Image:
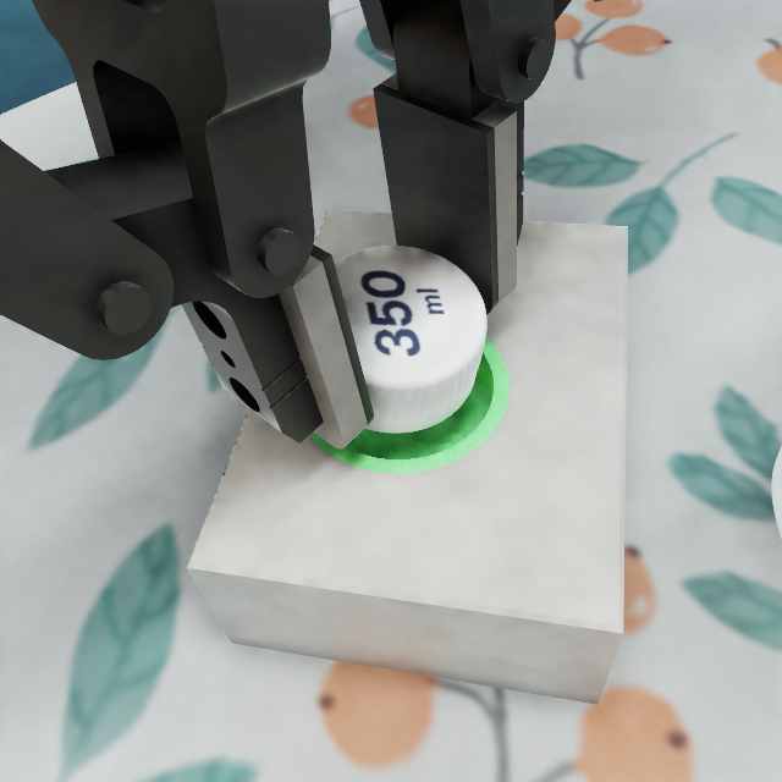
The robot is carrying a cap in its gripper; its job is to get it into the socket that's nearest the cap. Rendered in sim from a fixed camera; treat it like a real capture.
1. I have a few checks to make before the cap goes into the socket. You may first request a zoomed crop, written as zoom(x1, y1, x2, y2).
zoom(240, 180, 580, 520)
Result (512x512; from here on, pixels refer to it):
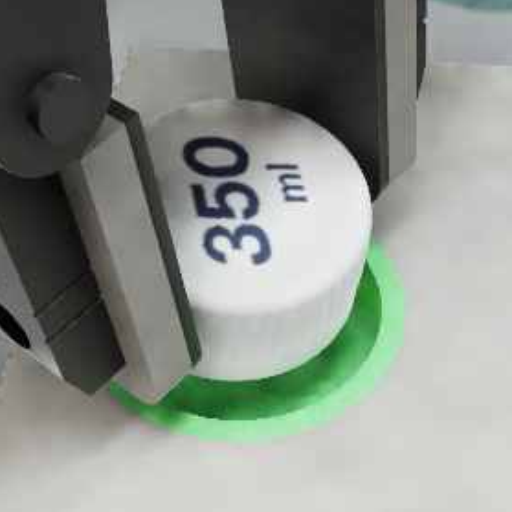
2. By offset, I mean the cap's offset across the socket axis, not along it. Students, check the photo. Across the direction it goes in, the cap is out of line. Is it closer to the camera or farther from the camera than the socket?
Farther
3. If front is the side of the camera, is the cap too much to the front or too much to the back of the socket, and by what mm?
Too much to the back, 1.5 mm.
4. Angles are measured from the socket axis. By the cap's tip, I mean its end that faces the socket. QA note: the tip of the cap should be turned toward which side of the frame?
Right
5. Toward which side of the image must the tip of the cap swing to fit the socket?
Right
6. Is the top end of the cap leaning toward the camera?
Yes
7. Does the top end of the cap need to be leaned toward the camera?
No
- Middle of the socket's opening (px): x=245, y=308
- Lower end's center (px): x=229, y=272
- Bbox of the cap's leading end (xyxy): [103, 175, 355, 381]
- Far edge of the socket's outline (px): x=233, y=212
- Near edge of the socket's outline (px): x=258, y=419
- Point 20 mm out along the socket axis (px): x=232, y=187
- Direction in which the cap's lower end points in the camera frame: [-0.06, 0.54, 0.84]
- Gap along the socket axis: 5.0 mm
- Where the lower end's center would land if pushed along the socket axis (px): x=233, y=300
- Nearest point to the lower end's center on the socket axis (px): x=242, y=280
